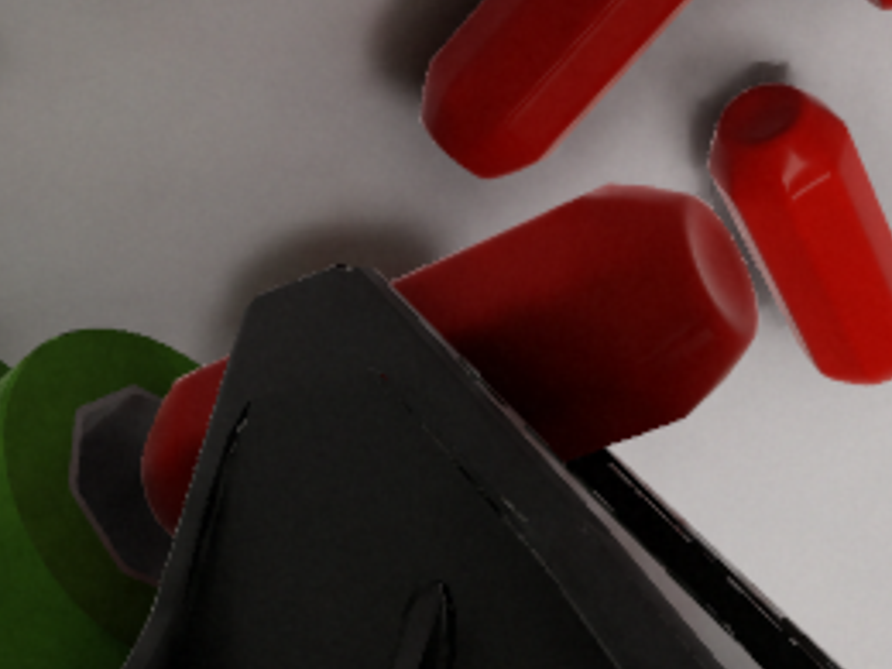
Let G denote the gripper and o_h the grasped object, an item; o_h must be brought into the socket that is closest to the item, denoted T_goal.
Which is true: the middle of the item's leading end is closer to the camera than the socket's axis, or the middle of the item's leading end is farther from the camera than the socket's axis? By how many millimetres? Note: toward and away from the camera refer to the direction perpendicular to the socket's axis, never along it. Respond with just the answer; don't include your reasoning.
farther, 0.2 mm

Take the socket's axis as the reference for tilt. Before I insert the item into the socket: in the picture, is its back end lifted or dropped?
Dropped

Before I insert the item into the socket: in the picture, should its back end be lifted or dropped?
Lifted

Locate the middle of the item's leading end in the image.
(186, 484)

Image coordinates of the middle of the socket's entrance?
(165, 490)

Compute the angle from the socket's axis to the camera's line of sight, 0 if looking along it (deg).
49°

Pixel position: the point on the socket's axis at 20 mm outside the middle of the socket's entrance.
(319, 372)

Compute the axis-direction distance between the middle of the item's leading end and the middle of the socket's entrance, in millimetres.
2.0 mm

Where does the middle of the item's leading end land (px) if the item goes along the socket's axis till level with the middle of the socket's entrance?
(171, 495)

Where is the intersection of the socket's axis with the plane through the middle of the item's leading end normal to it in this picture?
(180, 479)
